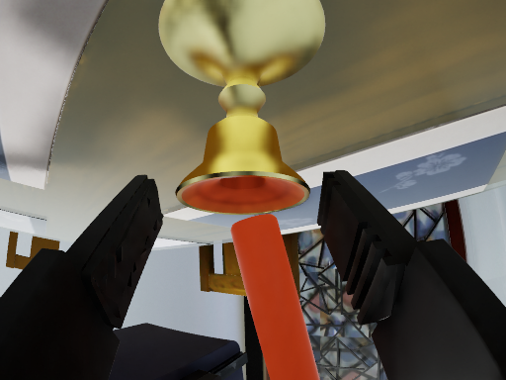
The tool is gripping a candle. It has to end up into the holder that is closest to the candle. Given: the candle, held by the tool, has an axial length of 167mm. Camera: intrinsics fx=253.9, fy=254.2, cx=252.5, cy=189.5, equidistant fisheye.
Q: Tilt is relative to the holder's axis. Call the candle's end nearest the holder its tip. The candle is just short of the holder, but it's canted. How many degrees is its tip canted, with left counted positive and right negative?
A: +13°

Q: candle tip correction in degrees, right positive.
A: 13

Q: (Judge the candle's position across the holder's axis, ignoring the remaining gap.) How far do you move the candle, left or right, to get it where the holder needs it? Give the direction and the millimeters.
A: 2.3 mm left

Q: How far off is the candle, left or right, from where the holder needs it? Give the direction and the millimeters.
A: 2.3 mm right

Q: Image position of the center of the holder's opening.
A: [243, 199]

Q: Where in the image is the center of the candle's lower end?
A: [252, 221]

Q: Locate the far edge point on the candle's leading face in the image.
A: [252, 225]

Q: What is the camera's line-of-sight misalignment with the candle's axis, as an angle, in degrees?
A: 79 deg

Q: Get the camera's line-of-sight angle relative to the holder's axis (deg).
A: 74 deg

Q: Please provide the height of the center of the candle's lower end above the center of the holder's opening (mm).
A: 6.4 mm

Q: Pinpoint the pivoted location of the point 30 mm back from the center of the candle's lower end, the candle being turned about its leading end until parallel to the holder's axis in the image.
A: [256, 345]

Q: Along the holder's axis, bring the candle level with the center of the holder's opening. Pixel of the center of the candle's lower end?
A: [252, 195]

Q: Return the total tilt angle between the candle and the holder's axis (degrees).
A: 13 deg
